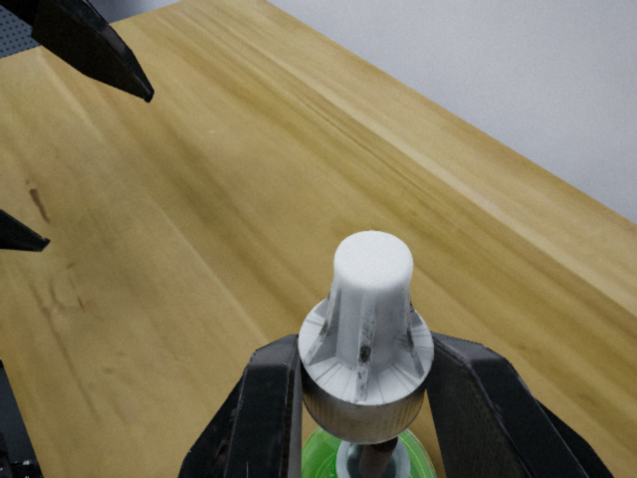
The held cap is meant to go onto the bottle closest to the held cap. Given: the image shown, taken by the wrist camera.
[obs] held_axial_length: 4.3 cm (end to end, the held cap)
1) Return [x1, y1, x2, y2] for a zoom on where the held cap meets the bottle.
[270, 258, 490, 478]
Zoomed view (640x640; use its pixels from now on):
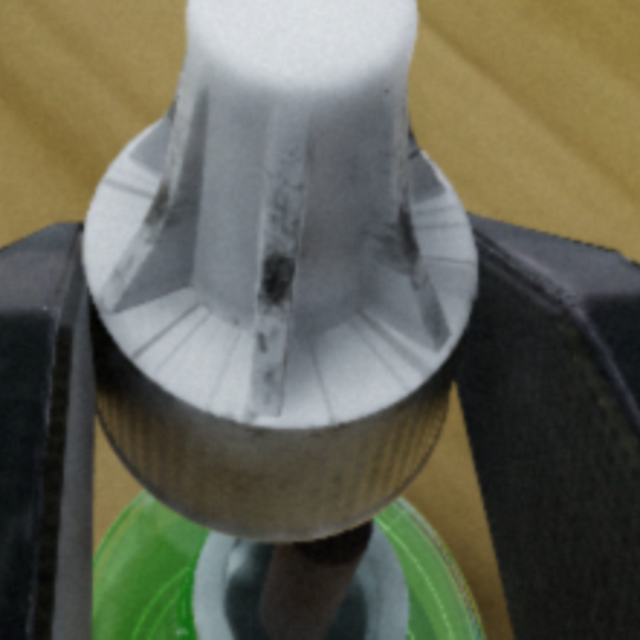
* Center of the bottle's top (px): (329, 517)
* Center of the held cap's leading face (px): (266, 361)
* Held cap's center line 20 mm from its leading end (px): (281, 217)
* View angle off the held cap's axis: 29 degrees
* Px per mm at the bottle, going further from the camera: 12.9
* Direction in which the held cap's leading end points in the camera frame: [0.02, 0.72, 0.70]
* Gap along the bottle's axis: 6.8 mm
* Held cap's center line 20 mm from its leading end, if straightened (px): (288, 246)
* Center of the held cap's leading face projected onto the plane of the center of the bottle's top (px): (260, 393)

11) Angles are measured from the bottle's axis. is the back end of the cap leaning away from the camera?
yes

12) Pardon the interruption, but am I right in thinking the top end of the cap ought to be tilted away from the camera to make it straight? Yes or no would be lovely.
No

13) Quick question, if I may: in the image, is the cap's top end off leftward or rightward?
It is off 3° leftward.

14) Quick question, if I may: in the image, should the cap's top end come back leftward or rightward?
It should come back 3° rightward.

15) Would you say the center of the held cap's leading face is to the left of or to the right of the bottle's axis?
Left

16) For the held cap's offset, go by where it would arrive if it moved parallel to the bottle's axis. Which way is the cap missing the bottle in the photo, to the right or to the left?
It's missing it to the left.

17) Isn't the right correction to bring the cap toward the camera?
Yes
